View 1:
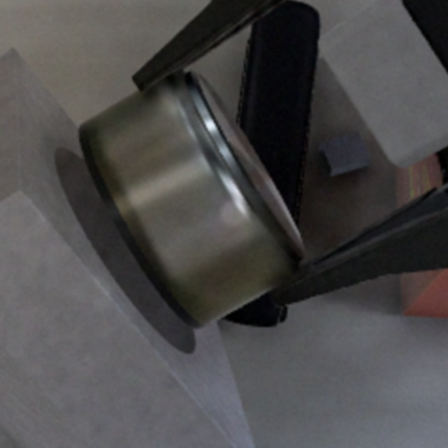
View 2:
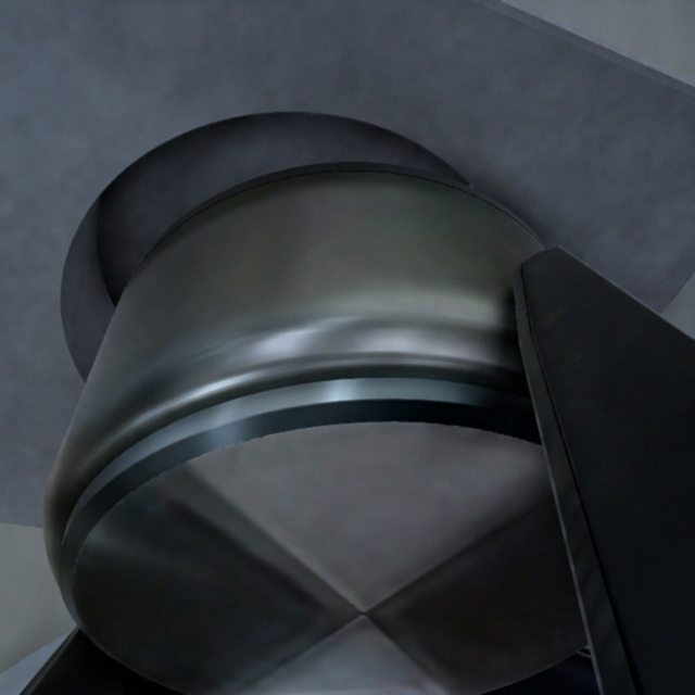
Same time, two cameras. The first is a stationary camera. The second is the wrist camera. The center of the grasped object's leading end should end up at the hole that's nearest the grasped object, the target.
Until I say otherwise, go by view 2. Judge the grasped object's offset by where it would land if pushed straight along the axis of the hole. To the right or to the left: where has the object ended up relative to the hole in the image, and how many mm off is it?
To the right, 7.3 mm

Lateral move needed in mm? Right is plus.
-7.3 mm

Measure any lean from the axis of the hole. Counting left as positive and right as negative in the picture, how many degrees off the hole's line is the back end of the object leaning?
2°

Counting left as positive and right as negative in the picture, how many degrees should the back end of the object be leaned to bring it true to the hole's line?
-2°

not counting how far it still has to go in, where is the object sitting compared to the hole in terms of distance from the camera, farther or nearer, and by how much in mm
farther, 3.4 mm

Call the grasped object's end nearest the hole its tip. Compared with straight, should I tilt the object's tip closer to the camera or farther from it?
Farther from the camera.
